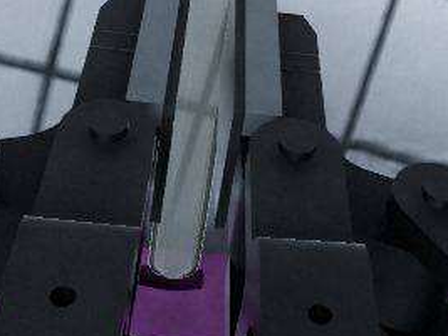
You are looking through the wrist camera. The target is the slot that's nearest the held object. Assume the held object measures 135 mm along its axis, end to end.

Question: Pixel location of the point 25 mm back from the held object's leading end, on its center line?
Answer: [182, 200]
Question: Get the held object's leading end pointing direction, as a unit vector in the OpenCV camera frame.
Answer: [-0.18, 0.78, 0.60]
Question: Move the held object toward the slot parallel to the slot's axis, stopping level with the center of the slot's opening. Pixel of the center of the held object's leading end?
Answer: [170, 287]
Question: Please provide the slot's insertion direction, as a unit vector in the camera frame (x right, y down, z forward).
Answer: [-0.19, 0.79, 0.59]
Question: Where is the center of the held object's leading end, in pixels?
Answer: [172, 277]
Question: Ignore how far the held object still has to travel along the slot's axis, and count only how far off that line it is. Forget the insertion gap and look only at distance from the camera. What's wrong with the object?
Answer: Too close to the camera.
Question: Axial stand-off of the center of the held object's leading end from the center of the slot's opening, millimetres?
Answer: 3.4 mm
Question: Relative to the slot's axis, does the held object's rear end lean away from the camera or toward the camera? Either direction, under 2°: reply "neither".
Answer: neither
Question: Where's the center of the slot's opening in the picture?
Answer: [170, 278]
